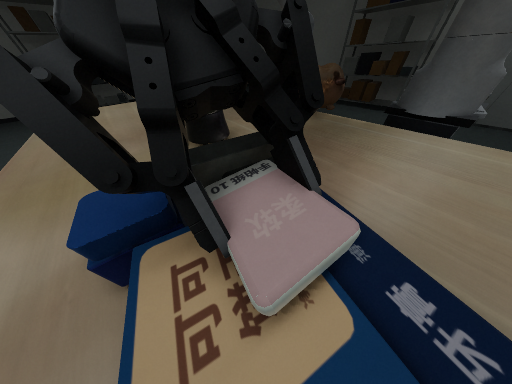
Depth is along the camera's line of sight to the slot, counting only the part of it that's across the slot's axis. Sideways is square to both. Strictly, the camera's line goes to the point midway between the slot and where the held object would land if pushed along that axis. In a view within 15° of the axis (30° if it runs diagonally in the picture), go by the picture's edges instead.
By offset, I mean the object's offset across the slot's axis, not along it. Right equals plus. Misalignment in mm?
-13 mm

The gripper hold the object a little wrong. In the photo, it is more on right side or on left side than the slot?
Left side

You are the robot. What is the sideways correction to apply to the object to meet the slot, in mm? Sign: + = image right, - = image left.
+13 mm

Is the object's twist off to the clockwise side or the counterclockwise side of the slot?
counterclockwise

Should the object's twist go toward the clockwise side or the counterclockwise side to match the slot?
clockwise

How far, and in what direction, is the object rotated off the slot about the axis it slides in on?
7 degrees counterclockwise

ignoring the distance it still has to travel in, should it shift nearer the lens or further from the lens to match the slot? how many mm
further from the lens, 10 mm

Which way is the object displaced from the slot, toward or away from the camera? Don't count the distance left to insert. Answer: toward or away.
toward

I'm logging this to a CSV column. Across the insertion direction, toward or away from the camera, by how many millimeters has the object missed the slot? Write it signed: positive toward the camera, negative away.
10
